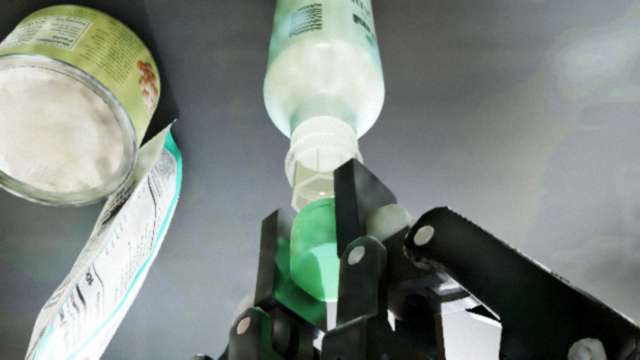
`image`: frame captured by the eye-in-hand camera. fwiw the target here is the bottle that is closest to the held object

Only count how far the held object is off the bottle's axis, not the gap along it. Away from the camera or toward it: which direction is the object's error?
Away from the camera.
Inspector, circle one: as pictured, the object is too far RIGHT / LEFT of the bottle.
Right
